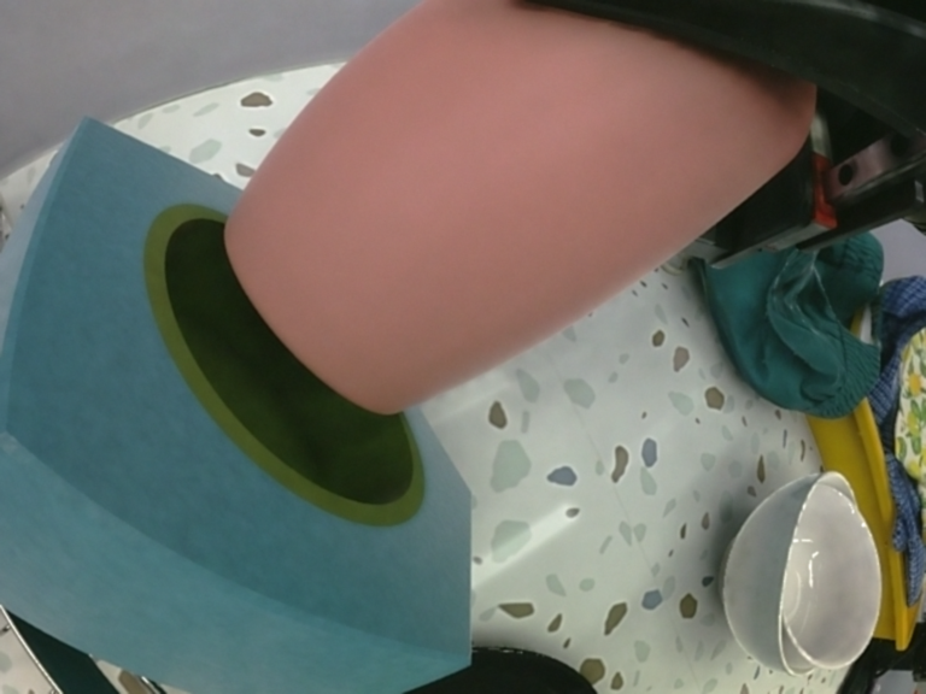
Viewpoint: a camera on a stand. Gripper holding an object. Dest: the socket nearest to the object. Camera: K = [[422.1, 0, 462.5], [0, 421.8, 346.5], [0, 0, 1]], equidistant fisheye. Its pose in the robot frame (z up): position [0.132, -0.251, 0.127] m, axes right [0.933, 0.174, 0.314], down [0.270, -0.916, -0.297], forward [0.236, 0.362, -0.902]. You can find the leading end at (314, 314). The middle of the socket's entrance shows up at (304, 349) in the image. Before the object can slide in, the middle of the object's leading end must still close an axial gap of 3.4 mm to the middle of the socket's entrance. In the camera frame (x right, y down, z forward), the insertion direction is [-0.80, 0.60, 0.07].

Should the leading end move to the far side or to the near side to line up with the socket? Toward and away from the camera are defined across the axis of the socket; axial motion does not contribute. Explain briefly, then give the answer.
Leading end at (314, 314), socket at (304, 349)
Gap along the axis ≈ 3.4 mm
Pushed straight in, it lands at (302, 324)
Its miss has a component of 13.5 px to the far side
Scale that way ≈ 1.73 px/mm
Offset = 13.5 / 1.73 = 7.8 mm
So: near side

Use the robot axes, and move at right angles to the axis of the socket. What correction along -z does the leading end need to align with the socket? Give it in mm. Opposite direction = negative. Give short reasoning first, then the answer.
Move toward the bottom of the picture ≈ 3.9 mm, along [0.82, -0.50, -0.27]
Move to the far side ≈ -7.8 mm, along [0.07, 0.56, -0.83]
z: 3.9 × -0.27 + -7.8 × -0.83 = 5.4 mm
So: -5.4

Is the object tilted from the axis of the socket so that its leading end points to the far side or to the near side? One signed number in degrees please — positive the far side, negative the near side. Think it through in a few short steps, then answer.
If it were straight, the object would be seen about 73° from end-on
It's seen about 75° from end-on
Its back end leans 75 - 73 = 2° to the far side, so its leading end points to the near side
So: -2

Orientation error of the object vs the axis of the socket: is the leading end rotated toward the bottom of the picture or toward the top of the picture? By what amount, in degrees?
2° down

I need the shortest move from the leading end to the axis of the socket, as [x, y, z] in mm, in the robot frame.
[2.7, -6.3, 5.4]

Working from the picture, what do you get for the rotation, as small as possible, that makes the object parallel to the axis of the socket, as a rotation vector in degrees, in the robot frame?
[2, 0, -2]
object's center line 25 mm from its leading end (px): (408, 233)
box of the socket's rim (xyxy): [164, 218, 412, 504]
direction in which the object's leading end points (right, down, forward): [-0.77, 0.63, 0.05]
